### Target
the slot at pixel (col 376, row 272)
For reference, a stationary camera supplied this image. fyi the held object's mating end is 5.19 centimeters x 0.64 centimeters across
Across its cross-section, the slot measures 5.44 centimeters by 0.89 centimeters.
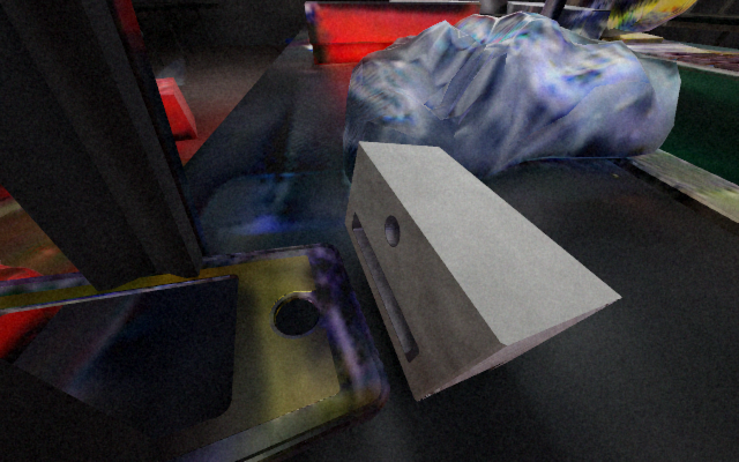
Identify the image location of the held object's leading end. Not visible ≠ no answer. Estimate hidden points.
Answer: (356, 304)

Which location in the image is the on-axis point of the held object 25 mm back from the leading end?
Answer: (264, 327)

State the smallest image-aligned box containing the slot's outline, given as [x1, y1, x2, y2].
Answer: [353, 214, 415, 355]

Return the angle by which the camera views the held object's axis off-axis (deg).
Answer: 73.2

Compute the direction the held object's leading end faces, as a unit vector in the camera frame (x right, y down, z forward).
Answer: [0.91, -0.10, 0.39]

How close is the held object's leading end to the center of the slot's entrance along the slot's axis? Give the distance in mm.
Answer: 11.8 mm

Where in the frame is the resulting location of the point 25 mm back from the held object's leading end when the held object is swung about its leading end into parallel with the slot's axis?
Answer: (264, 325)

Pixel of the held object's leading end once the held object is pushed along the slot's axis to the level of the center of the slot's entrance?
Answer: (391, 296)

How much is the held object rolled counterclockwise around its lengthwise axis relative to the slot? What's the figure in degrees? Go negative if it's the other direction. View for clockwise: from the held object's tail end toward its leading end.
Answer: 4.7

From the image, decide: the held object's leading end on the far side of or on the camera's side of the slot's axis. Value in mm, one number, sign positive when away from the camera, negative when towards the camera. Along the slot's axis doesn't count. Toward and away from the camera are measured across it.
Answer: -8.3

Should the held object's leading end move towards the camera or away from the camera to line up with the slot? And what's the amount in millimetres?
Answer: 8.3 mm away

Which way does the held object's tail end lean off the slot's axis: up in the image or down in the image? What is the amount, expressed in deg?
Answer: 0.8° down

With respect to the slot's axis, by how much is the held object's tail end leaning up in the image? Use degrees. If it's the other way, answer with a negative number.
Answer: -0.8
